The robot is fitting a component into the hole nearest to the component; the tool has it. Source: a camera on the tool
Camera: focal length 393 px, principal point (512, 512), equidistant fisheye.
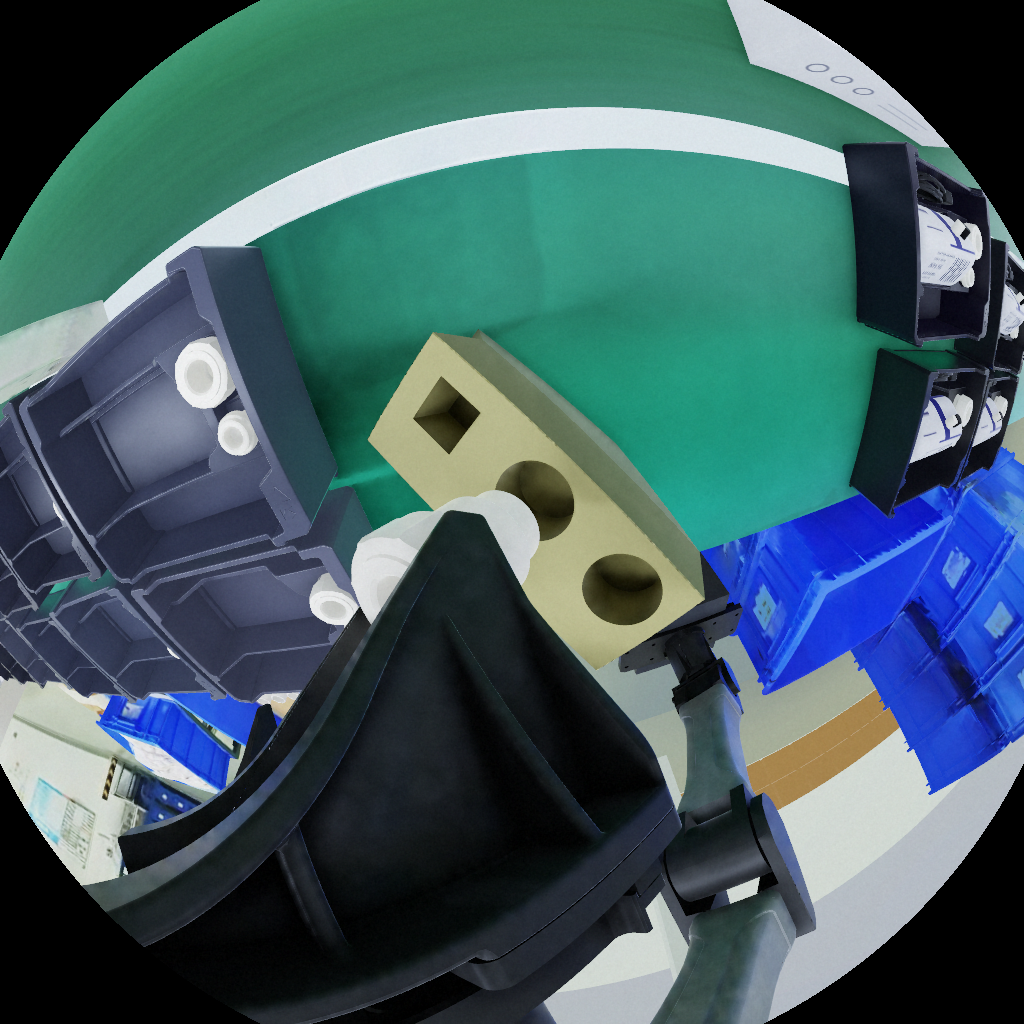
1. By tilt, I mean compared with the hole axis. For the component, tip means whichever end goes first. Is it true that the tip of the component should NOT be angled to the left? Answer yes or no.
no
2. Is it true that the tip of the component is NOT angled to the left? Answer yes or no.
yes
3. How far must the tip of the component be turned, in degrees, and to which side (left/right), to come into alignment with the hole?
5 degrees, left
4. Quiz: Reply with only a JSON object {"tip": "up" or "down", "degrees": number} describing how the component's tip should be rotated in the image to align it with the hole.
{"tip": "down", "degrees": 5}
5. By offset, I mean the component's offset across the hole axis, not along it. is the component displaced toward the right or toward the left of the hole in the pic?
toward the right
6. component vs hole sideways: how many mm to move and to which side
2 mm, left
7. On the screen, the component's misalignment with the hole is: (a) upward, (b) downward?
(a) upward
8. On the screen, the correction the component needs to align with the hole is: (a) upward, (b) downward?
(b) downward
